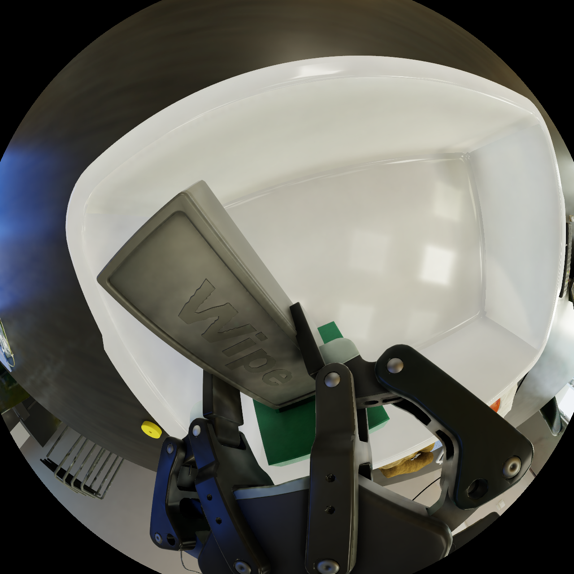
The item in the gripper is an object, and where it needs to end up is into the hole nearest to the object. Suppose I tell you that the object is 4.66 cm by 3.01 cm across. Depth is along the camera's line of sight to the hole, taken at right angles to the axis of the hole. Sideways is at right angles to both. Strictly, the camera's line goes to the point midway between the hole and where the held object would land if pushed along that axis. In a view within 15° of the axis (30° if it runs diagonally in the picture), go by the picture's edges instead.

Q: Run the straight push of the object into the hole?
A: Not yet. Tilt the object's rear end 13 deg right and 5 deg closer to the camera, pivoting on its leading end. Twist it 4 deg counterclockwise, as seen from its rear end. Then slide it straight in.

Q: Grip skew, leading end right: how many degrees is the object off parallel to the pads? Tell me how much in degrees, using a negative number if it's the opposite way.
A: 0

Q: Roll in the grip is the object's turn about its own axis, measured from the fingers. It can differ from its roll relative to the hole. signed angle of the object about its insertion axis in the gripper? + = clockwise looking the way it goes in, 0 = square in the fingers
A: +2°

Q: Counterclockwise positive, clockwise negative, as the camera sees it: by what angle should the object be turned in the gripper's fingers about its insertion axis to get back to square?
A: 2°
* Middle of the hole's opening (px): (303, 382)
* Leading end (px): (301, 379)
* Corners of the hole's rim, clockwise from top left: (266, 375), (326, 351), (344, 387), (276, 413)
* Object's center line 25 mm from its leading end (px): (282, 363)
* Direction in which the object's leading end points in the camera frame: [0.47, 0.67, 0.58]
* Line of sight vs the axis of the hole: 25 deg
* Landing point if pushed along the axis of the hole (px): (302, 383)
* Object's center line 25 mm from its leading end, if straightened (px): (292, 362)
